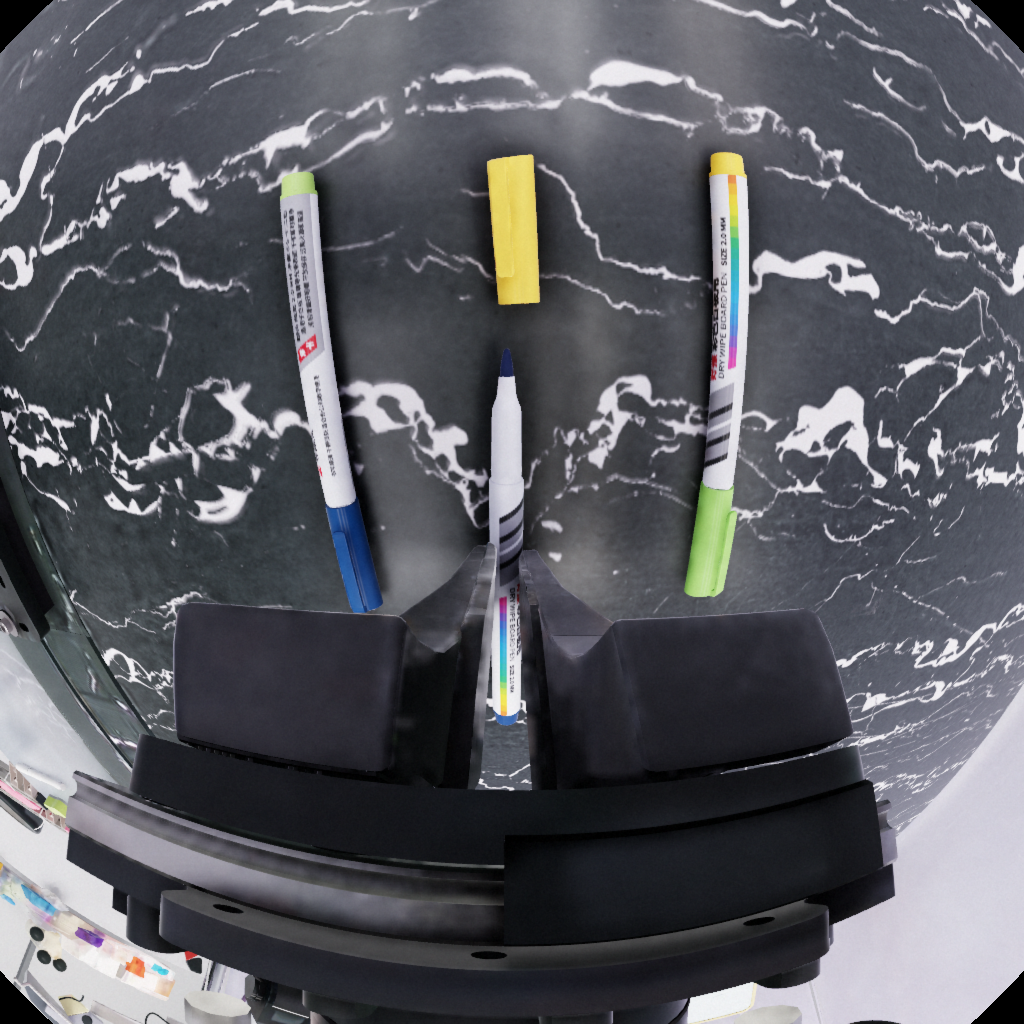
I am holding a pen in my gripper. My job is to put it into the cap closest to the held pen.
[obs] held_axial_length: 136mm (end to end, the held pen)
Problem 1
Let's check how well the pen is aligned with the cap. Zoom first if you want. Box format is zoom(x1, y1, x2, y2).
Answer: zoom(400, 280, 590, 470)
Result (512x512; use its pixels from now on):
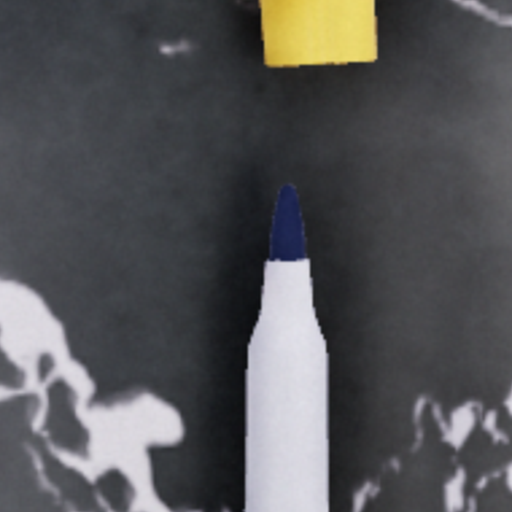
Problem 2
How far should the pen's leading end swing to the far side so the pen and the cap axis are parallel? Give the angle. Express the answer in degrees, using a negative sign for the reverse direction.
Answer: -3
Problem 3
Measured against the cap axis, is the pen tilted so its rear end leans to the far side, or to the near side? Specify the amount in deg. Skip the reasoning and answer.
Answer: 3 degrees to the near side
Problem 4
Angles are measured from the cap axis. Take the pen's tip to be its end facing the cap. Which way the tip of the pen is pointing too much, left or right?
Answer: It points too much to the right.
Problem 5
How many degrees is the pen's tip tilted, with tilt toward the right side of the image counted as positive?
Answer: 4°
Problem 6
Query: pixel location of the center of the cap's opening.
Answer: (321, 62)
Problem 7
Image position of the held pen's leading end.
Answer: (287, 184)
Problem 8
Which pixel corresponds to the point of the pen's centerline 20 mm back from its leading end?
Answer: (287, 380)
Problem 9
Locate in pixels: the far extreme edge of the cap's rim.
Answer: (320, 60)
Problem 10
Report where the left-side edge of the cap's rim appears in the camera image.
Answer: (273, 65)
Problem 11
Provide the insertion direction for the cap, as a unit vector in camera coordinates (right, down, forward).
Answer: [-0.06, -0.89, -0.45]
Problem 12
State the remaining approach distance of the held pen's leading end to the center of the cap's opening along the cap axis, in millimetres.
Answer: 11.8 mm
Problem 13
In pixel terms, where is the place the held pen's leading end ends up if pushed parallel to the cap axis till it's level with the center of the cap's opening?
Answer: (280, 65)
